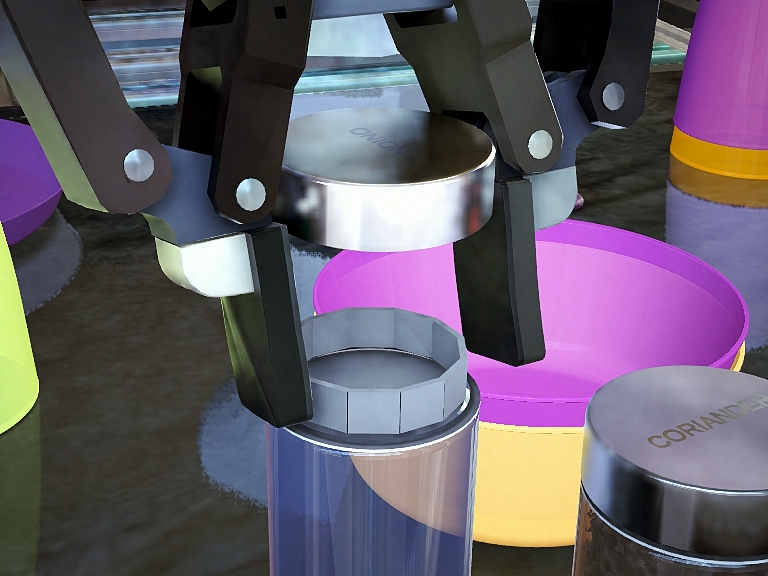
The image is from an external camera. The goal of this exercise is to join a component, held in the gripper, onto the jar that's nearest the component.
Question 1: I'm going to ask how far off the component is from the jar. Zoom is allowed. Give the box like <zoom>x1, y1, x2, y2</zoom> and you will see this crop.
<zoom>140, 60, 550, 470</zoom>
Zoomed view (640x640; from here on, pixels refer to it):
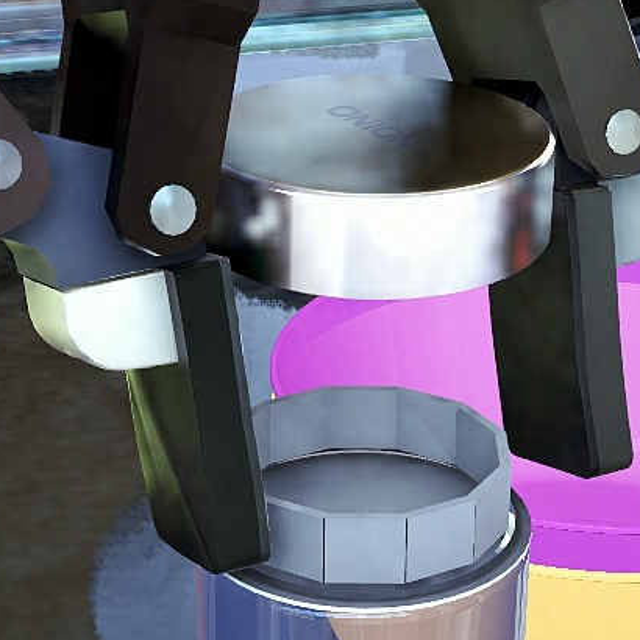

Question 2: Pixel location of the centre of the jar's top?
(363, 448)

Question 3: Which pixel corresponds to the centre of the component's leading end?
(371, 226)

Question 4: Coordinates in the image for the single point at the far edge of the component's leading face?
(372, 162)

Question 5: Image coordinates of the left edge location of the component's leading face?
(193, 223)

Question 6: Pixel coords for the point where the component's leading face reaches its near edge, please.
(371, 300)

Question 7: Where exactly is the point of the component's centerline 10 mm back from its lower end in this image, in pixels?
(373, 148)

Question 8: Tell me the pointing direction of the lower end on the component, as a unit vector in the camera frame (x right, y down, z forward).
[-0.02, 0.90, 0.44]

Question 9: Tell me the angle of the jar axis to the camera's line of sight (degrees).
63°

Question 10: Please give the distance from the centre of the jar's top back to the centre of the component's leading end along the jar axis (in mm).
28 mm

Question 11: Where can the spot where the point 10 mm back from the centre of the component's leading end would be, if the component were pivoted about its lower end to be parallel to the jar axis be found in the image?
(372, 148)

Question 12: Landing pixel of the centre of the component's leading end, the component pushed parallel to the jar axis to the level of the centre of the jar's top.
(368, 435)

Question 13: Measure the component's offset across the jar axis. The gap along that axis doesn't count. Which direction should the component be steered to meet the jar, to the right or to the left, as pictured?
It should be steered to the left.

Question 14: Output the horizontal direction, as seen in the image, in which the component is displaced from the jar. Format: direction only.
right

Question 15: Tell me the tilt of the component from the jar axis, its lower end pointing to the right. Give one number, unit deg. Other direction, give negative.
0

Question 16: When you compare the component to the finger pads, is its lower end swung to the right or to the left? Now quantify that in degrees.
0°

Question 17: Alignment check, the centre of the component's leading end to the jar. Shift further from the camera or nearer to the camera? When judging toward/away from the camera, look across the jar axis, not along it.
nearer

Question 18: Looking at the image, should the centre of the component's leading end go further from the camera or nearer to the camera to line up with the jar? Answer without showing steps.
nearer

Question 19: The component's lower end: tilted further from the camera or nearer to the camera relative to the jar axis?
further
